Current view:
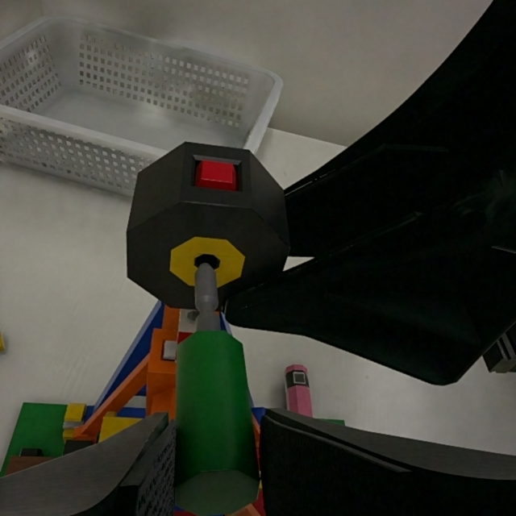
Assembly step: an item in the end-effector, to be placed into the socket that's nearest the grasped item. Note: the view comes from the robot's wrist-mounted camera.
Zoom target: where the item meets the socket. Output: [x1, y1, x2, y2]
[130, 180, 330, 380]
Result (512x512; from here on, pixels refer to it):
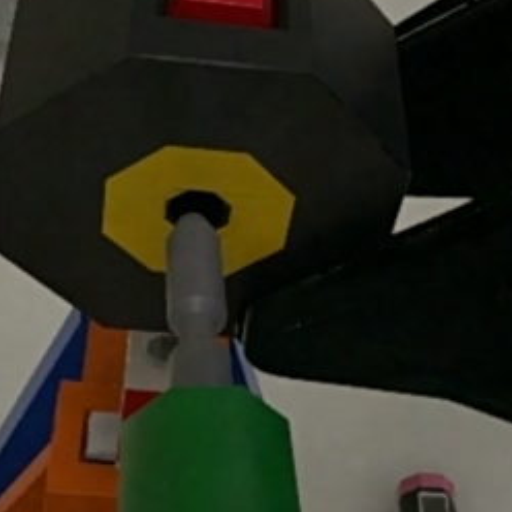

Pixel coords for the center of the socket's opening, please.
[197, 214]

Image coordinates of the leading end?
[192, 222]

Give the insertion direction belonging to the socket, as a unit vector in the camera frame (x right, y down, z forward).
[-0.05, -0.73, 0.68]

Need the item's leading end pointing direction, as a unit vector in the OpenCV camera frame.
[-0.12, -0.59, 0.80]

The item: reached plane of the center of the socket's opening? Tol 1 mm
no

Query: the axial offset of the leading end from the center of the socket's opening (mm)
7 mm

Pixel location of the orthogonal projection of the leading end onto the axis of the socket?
[196, 260]

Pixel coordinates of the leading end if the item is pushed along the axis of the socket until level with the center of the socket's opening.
[193, 175]

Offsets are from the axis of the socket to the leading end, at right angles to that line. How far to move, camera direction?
7 mm away from the camera.

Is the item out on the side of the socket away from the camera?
No

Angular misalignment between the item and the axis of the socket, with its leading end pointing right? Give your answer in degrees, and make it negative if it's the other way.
-3.0

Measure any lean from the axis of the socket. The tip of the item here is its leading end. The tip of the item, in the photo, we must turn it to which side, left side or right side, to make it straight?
right

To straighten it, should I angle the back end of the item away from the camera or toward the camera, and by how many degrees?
Away from the camera, 11.2 degrees

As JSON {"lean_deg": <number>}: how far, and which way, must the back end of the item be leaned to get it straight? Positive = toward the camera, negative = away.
{"lean_deg": -11.2}

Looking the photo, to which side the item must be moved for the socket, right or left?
Right

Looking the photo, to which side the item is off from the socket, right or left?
Left

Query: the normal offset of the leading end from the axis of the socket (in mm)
7 mm
